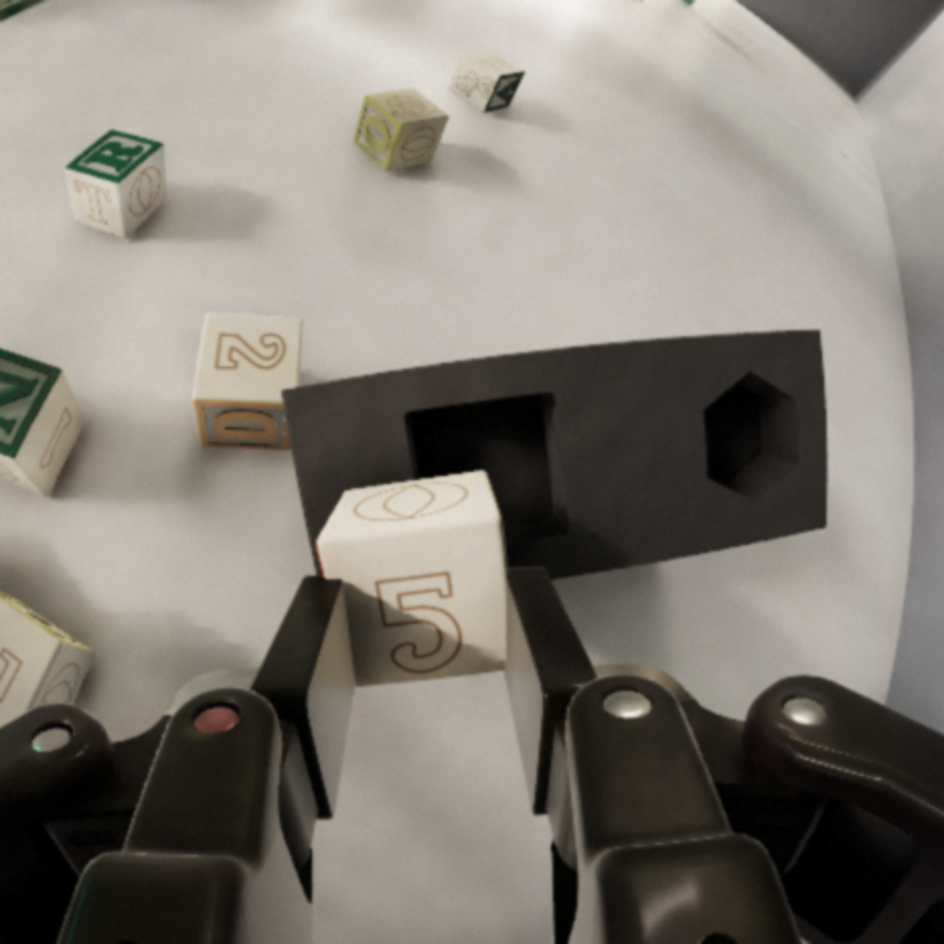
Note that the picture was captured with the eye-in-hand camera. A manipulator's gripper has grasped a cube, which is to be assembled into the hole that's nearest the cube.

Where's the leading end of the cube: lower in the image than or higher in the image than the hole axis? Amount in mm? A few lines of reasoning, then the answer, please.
Leading end at [425, 544], hole at [489, 474]
Gap along the axis ≈ 3.2 mm
Pushed straight in, it lands at [425, 540]
Its miss has a component of 66.6 px down in the image
Scale that way ≈ 4.42 px/mm
Offset = 66.6 / 4.42 = 15.1 mm
=> 15.1 mm lower
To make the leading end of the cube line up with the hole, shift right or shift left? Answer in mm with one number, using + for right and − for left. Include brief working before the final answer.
Leading end at [425, 544], hole at [489, 474]
Gap along the axis ≈ 3.2 mm
Pushed straight in, it lands at [425, 540]
Its miss has a component of 63.0 px left
Scale that way ≈ 4.54 px/mm
Offset = 63.0 / 4.54 = 13.9 mm
=> +13.9
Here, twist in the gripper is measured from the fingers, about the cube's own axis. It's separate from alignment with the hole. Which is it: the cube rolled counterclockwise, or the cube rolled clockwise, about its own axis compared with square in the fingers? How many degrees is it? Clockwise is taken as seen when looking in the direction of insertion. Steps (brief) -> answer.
Across its leading end, its midline runs from [356, 553] to [495, 534]
Square in the fingers, that would run from [355, 547] to [495, 541]
So it's rolled about 6° counterclockwise
=> 6 degrees counterclockwise
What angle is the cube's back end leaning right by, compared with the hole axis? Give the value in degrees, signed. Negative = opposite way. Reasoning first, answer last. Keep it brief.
Leading end at [425, 544]
30 mm back along its center line: [420, 610]
If it were straight, that would be at [421, 597]
The difference has a component of 0.8 px left
At about 5.99 px/mm, that's 0.8 / 5.99 = 0.1 mm
Its back end leans asin(0.1 / 30) = 0° that way
=> 0
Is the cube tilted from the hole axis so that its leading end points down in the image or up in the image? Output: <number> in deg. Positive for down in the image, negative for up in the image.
-4
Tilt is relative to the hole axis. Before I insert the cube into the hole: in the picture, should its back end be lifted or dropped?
Lifted
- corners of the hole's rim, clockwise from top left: [403, 412], [554, 391], [569, 533], [425, 554]
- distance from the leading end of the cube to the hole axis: 20.5 mm
